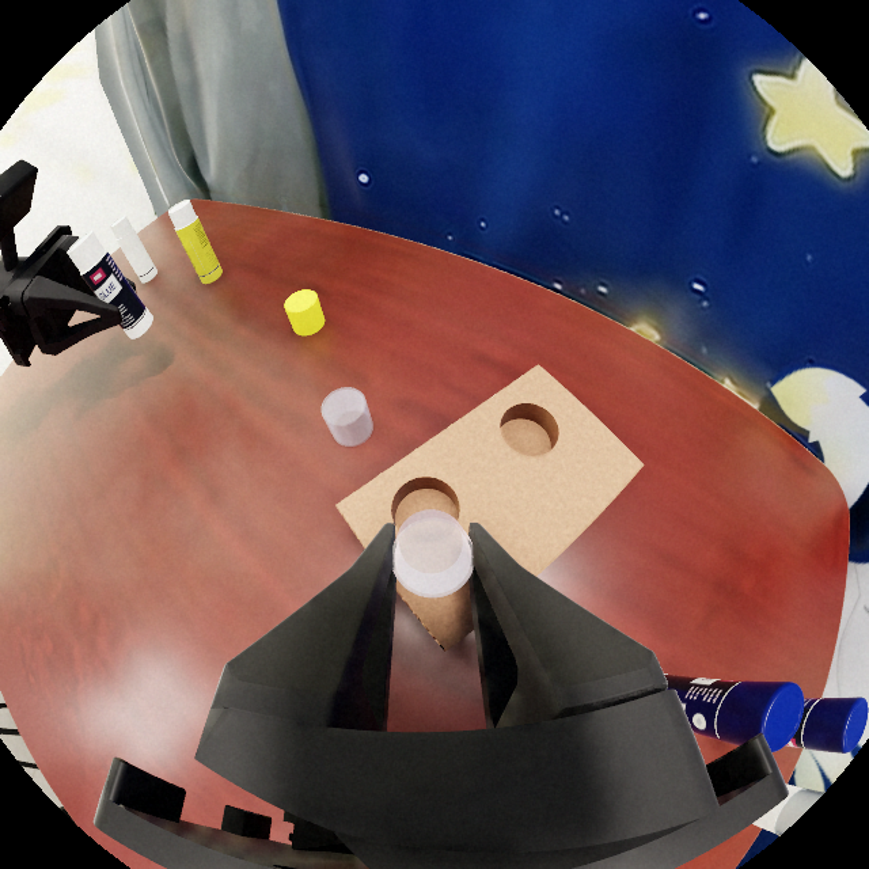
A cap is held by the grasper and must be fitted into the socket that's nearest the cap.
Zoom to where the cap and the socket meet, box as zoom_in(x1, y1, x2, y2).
zoom_in(310, 400, 540, 630)
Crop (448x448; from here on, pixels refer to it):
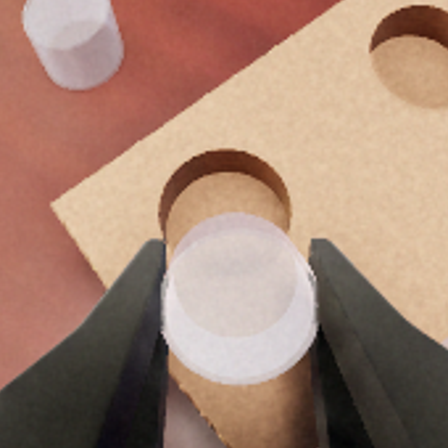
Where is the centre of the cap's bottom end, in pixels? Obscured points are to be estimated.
x=235, y=278
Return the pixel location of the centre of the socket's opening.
x=224, y=210
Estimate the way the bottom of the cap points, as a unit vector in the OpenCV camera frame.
[-0.04, 0.10, 0.99]
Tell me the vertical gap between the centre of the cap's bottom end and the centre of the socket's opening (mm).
14 mm
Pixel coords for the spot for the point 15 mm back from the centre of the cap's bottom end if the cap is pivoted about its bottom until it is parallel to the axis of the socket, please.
x=233, y=260
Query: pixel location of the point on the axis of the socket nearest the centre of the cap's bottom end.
x=222, y=189
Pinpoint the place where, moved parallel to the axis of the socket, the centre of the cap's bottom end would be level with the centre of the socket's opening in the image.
x=237, y=292
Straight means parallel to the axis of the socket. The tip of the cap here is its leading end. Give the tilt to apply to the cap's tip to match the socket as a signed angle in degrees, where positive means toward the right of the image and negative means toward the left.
+3°
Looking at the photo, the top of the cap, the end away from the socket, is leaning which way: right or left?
right
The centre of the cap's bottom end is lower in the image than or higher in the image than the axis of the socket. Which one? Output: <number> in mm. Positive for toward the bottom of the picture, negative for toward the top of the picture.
18
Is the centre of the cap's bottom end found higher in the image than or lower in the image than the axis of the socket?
Lower
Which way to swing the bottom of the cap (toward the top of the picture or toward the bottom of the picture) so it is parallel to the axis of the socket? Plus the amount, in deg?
Down, 23°
